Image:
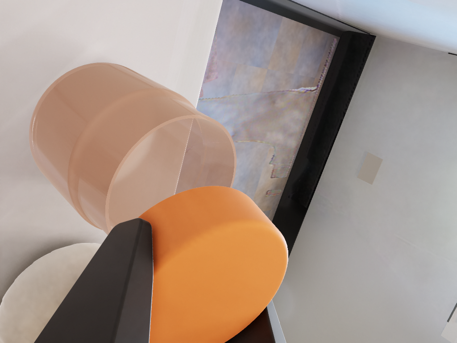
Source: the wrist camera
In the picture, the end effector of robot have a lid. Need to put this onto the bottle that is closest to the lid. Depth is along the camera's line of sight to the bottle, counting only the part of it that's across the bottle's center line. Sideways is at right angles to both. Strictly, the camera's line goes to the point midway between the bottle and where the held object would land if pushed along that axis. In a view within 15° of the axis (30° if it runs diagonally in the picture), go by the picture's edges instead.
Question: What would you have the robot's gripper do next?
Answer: Swing the lid's back end 11 degrees up in the image and 4 degrees away from the camera, pivoting on its leading end. Move the lid 14.3 mm up in the image and 17.3 mm toward the camera. Then guide it straight on.
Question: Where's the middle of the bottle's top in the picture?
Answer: (178, 189)
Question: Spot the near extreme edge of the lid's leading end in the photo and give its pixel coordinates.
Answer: (136, 217)
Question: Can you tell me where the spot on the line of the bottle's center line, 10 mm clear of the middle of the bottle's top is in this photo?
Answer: (198, 205)
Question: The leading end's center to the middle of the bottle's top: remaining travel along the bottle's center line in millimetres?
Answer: 6.7 mm
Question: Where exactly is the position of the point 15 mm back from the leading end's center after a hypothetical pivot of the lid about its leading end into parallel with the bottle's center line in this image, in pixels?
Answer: (217, 285)
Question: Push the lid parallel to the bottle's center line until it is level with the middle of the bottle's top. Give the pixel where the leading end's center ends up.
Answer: (175, 247)
